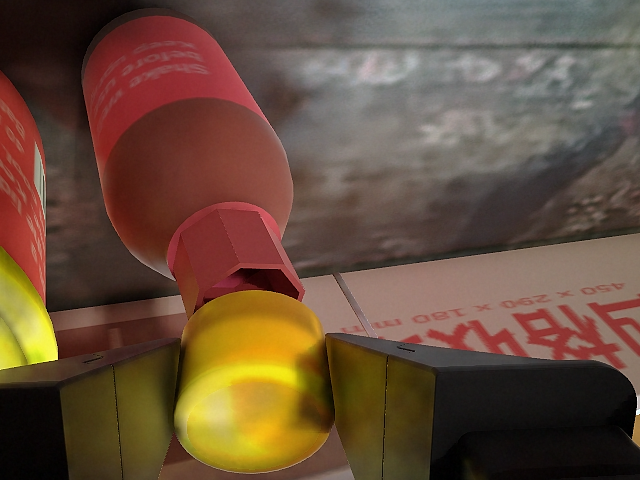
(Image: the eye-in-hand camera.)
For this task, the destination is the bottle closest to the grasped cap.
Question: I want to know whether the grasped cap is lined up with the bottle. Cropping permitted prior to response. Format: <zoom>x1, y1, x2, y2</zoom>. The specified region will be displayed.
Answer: <zoom>100, 170, 400, 470</zoom>
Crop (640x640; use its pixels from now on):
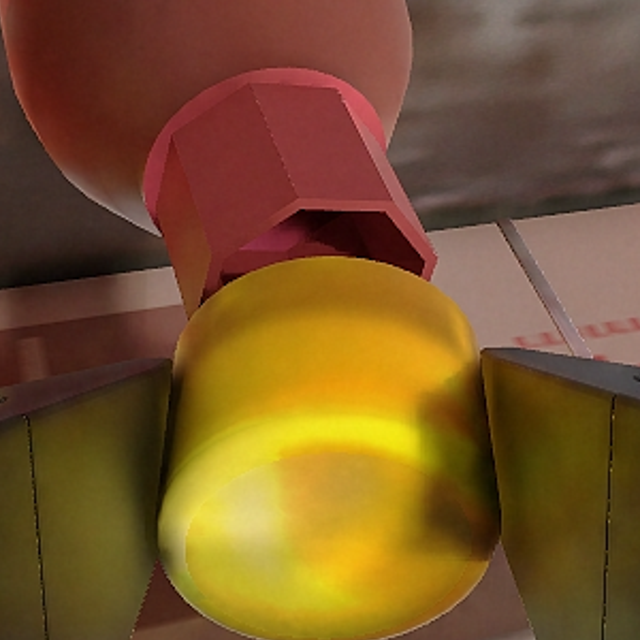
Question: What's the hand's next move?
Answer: Tilt the grasped cap's tail end 14° to the right and 5° away from the viewer, pivoting on its leading end. Shift the grasped cap 2 mm to the right and 5 mm toward the viewer. Then slide it straight on.
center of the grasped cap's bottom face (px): (328, 361)
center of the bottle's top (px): (317, 295)
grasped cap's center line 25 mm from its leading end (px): (329, 539)
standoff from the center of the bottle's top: 5 mm
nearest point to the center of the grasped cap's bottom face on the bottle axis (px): (329, 325)
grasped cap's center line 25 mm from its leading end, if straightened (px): (395, 532)
